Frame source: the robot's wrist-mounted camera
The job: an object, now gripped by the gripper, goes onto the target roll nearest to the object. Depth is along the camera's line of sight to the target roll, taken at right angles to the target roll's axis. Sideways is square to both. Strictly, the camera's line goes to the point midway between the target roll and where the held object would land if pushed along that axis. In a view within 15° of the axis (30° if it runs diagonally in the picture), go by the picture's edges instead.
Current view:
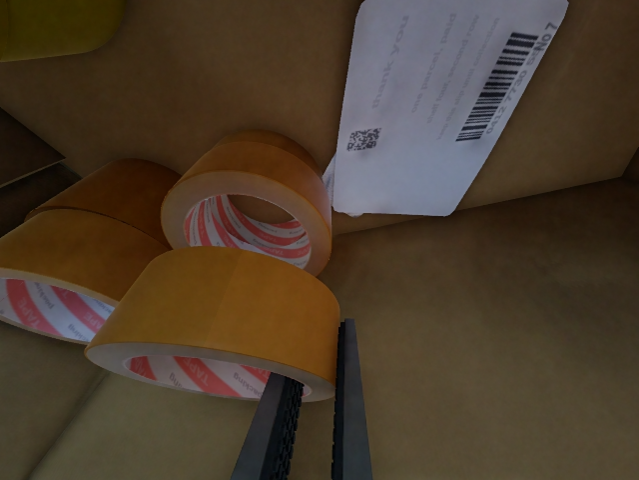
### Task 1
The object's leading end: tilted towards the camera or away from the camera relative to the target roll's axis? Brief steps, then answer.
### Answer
Leading end at (247, 306)
30 mm back along its center line: (228, 368)
If it were straight, that would be at (230, 367)
The difference has a component of 1.3 px away from the camera
At about 0.68 px/mm, that's 1.3 / 0.68 = 1.9 mm
Its tail end leans asin(1.9 / 30) = 4° that way, so its leading end points towards the camera
Final answer: towards
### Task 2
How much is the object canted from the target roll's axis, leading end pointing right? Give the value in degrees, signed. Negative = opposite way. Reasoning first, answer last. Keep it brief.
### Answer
Leading end at (247, 306)
30 mm back along its center line: (228, 368)
If it were straight, that would be at (230, 367)
The difference has a component of 1.8 px left
At about 2.3 px/mm, that's 1.8 / 2.3 = 0.8 mm
Its tail end leans asin(0.8 / 30) = 2° that way, so its leading end points right
Final answer: +2
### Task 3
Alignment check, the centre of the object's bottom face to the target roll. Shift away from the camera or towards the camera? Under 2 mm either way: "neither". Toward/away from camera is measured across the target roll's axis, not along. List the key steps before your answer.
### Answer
Leading end at (247, 306), target roll at (250, 246)
Gap along the axis ≈ 34.6 mm
Pushed straight on, it lands at (261, 258)
Its miss has a component of 8.7 px away from the camera
Scale that way ≈ 1.02 px/mm
Offset = 8.7 / 1.02 = 8.5 mm
Final answer: towards
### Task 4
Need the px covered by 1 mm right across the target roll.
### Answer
1.7
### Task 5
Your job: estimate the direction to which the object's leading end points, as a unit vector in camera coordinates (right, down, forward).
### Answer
[0.07, -0.73, 0.68]
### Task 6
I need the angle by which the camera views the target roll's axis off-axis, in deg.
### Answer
49°
